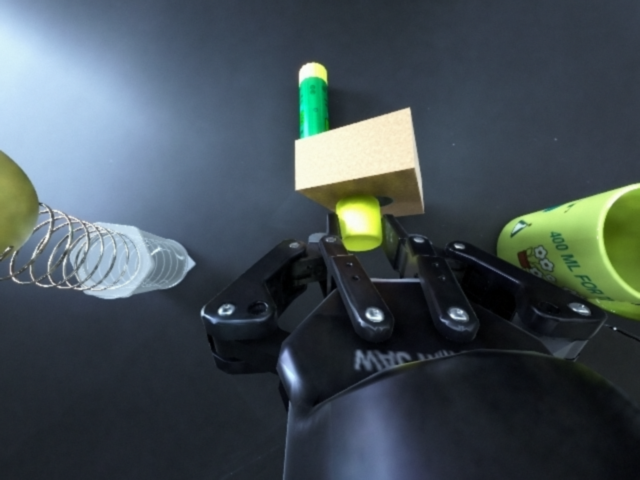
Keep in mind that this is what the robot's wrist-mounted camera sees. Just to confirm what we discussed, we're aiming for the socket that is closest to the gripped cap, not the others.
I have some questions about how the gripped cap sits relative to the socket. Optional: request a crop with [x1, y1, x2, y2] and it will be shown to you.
[300, 150, 430, 280]
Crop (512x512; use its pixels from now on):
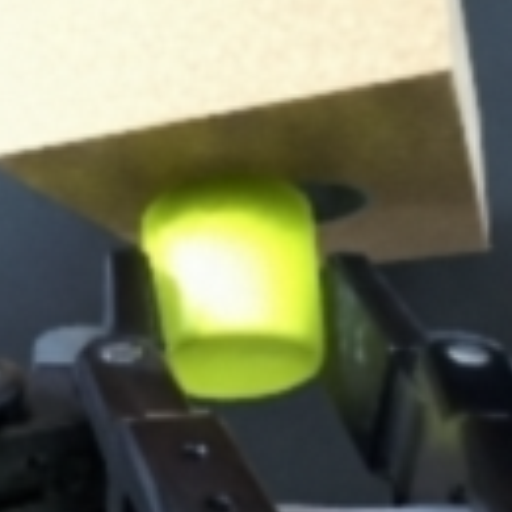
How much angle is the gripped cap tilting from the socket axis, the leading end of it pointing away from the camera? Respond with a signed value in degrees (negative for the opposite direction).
17
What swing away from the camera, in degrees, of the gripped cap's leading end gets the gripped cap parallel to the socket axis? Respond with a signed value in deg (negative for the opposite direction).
-17
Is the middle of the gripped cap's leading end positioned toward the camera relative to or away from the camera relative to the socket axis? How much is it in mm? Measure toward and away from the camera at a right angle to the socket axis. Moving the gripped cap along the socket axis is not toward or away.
Unclear from this view: probably between 17.0 mm toward and 5.0 mm toward. I'd look again from closer, or from another side.
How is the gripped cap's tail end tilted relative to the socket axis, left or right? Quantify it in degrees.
1 degree right
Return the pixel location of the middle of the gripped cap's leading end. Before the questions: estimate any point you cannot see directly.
(226, 221)
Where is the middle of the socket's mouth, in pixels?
(283, 208)
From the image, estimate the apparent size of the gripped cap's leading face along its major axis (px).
169
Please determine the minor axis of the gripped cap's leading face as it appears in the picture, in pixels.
89
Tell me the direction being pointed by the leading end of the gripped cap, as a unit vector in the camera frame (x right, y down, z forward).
[0.01, -0.91, 0.41]
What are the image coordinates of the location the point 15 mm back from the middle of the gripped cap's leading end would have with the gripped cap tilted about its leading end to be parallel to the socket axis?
(230, 301)
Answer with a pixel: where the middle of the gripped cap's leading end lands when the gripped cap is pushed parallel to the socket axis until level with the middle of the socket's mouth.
(224, 190)
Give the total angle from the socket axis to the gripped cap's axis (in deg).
17
